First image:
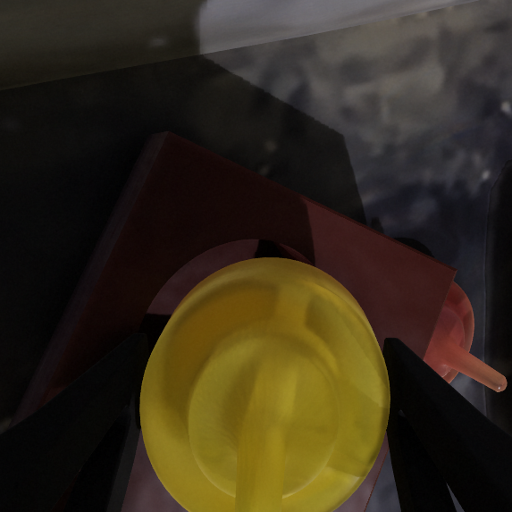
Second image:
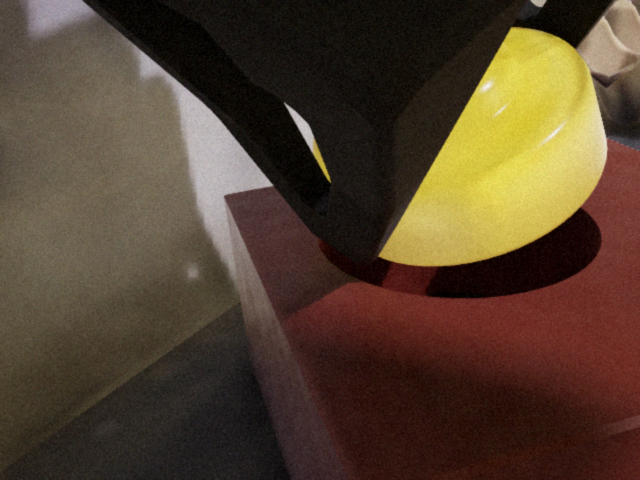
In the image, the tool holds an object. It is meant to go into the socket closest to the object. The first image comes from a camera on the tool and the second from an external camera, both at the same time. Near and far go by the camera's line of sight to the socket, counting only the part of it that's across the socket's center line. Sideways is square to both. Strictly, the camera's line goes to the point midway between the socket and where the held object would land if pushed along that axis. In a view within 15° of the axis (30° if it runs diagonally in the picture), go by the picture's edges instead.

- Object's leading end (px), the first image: (266, 370)
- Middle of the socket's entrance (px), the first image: (242, 348)
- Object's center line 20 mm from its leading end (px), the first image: (263, 419)
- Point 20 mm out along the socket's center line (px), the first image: (269, 387)
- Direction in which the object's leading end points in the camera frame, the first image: [0.01, -0.02, 1.00]
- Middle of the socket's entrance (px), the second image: (453, 226)
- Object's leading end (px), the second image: (462, 169)
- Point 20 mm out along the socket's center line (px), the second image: (452, 133)
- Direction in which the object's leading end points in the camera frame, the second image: [0.39, 0.72, 0.58]
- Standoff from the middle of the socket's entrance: 12.0 mm
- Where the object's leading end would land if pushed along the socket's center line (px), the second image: (462, 223)
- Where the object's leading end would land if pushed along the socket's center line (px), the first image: (250, 348)
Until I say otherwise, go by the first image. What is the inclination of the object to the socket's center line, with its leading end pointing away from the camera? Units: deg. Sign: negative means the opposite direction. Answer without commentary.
+14
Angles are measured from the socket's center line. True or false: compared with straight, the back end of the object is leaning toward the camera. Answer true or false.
true
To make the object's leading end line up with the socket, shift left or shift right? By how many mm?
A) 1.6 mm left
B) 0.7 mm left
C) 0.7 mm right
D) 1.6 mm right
A
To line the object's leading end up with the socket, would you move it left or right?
Left
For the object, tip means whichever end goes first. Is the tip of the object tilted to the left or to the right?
The tip is tilted to the right.
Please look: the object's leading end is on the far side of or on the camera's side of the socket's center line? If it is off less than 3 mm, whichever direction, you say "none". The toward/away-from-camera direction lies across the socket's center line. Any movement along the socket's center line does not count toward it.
none
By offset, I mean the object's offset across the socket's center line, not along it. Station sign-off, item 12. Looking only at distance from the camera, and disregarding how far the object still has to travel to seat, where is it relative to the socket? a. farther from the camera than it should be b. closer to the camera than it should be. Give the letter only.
a
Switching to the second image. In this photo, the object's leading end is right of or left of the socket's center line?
Right
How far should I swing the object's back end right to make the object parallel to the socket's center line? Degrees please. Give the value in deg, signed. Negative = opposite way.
+15
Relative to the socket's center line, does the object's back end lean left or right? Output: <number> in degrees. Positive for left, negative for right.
+15
